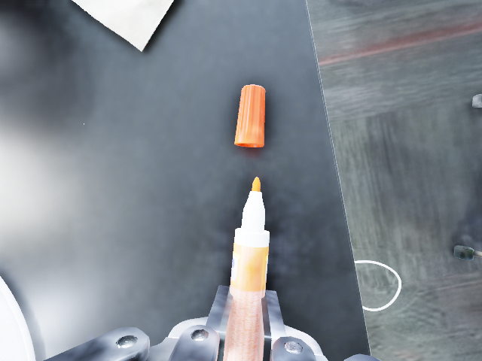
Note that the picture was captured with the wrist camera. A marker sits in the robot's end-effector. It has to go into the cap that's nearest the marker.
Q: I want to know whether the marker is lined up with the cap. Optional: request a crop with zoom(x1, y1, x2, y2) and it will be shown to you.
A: zoom(190, 120, 310, 240)
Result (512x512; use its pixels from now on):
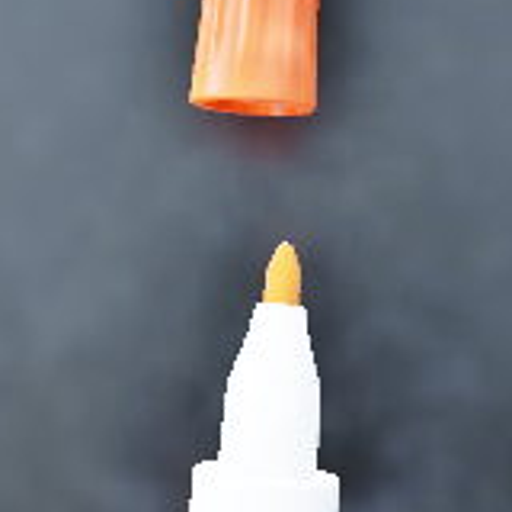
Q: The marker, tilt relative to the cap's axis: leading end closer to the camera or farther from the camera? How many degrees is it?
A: 6° farther
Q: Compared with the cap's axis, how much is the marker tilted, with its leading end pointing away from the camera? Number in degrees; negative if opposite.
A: 6
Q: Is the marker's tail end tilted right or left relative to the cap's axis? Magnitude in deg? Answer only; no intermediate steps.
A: 0°
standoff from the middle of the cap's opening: 15.0 mm
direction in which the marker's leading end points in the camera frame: [0.09, -0.99, 0.07]
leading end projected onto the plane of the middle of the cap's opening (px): (297, 106)
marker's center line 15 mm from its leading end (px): (274, 378)
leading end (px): (286, 242)
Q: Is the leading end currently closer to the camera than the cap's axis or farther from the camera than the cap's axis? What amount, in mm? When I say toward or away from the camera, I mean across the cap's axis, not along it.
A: Unclear from this view: probably between 15.0 mm closer and 2.0 mm closer. A closer look or another angle would help.
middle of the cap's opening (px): (252, 107)
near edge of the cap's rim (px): (251, 100)
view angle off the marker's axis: 85°
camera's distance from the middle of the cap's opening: 11.6 cm
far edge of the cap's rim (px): (252, 113)
